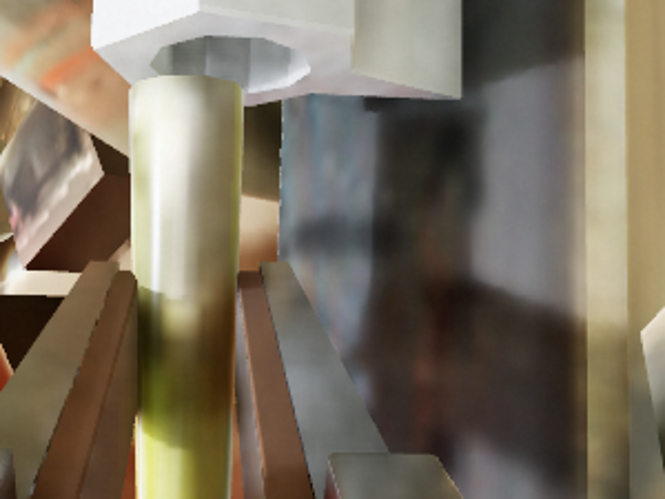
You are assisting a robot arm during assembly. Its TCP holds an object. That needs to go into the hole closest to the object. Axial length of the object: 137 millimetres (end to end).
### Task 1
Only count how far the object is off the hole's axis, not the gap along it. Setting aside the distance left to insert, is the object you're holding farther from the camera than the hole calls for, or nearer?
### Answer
Farther
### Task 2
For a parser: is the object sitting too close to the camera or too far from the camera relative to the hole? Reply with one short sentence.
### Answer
It is too far from the camera.
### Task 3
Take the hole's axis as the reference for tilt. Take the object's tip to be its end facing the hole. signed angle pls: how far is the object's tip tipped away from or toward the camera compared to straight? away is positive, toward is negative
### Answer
-4°
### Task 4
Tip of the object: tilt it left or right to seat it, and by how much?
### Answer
Right by 2°
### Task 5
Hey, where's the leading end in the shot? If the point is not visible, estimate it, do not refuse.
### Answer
(186, 90)
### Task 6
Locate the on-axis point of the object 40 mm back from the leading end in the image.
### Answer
(184, 414)
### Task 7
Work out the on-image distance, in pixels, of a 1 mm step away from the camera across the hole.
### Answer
2.8
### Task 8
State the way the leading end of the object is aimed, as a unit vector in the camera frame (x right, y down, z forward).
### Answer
[0.01, -1.00, 0.03]
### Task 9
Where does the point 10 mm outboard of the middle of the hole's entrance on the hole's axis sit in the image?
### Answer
(226, 149)
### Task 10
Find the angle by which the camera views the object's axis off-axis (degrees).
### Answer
77 degrees
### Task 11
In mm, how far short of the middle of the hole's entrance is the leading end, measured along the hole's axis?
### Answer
2.2 mm
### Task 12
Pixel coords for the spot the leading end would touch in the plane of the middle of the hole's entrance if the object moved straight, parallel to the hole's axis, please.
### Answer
(187, 73)
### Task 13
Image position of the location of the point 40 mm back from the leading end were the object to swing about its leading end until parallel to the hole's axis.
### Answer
(173, 418)
